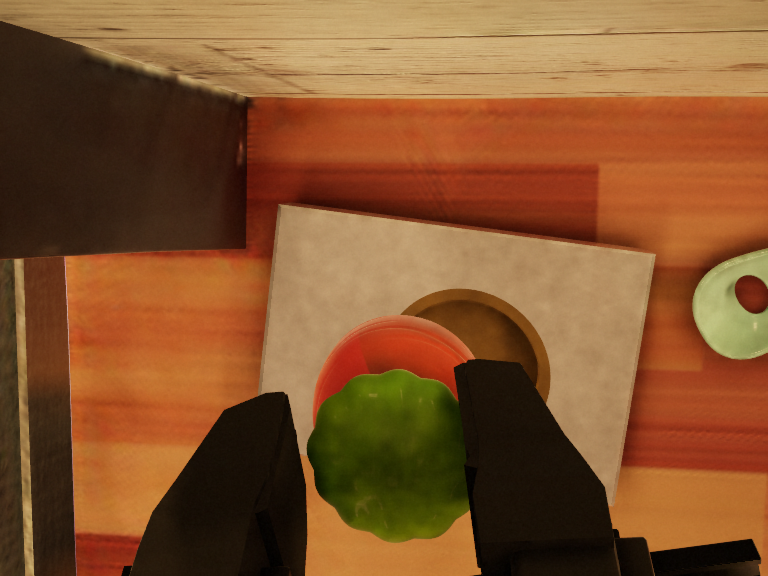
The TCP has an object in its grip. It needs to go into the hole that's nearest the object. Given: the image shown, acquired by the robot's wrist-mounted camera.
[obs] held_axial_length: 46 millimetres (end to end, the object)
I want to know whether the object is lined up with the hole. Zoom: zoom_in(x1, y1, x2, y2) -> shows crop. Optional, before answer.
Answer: zoom_in(200, 110, 650, 560)
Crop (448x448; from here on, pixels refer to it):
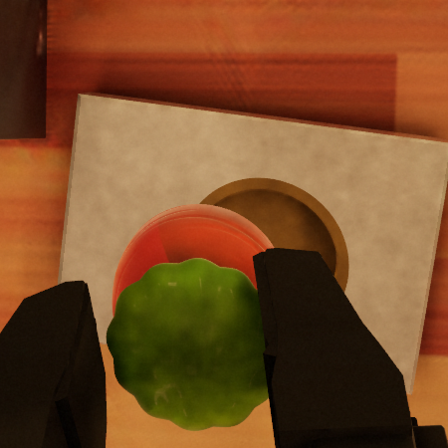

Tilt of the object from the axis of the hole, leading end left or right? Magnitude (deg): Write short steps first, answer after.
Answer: Leading end at [199, 288]
30 mm back along its center line: [195, 325]
If it were straight, that would be at [181, 327]
The difference has a component of 13.6 px right
At about 5.36 px/mm, that's 13.6 / 5.36 = 2.5 mm
Its back end leans asin(2.5 / 30) = 5° that way, so its leading end points left
Answer: 5 degrees left

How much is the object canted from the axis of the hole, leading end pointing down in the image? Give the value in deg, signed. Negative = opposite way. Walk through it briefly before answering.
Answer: Leading end at [199, 288]
30 mm back along its center line: [195, 325]
If it were straight, that would be at [181, 327]
The difference has a component of 1.9 px up in the image
At about 5.25 px/mm, that's 1.9 / 5.25 = 0.4 mm
Its back end leans asin(0.4 / 30) = 1° that way, so its leading end points down in the image
Answer: 1

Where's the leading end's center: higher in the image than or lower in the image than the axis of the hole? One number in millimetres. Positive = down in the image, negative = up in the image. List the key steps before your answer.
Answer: Leading end at [199, 288], hole at [260, 264]
Gap along the axis ≈ 56.9 mm
Pushed straight in, it lands at [222, 239]
Its miss has a component of 24.1 px up in the image
Scale that way ≈ 3.53 px/mm
Offset = 24.1 / 3.53 = 6.8 mm
Answer: -6.8
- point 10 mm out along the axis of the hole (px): [258, 272]
